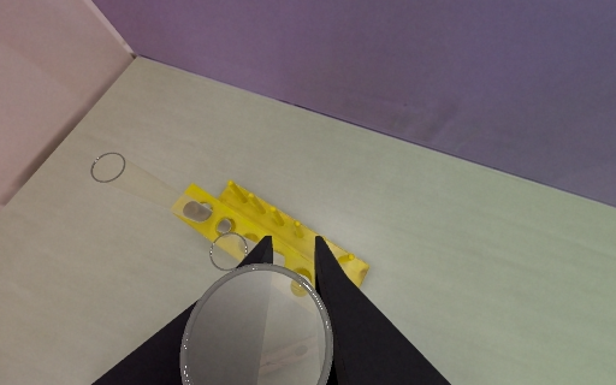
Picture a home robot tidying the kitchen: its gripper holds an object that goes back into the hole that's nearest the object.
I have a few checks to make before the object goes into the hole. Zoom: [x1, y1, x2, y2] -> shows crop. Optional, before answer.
[220, 200, 350, 330]
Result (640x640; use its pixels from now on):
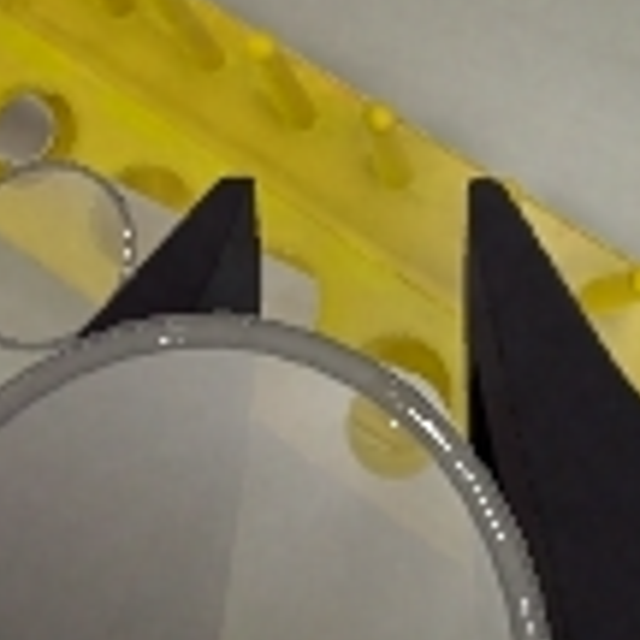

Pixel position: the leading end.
[397, 422]

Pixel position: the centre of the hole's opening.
[397, 393]

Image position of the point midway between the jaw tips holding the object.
[362, 226]

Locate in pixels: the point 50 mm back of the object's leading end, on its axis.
[388, 434]

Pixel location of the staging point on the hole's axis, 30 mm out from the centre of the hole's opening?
[391, 396]

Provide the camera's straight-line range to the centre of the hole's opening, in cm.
24.0 cm

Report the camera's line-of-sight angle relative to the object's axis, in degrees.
2°

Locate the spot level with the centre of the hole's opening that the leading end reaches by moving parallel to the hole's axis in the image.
[398, 422]

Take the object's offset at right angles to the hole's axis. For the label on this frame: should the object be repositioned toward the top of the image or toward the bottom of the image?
Top

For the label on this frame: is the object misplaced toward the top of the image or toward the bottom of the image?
Bottom

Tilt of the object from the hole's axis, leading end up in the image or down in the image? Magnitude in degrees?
Down, 1°
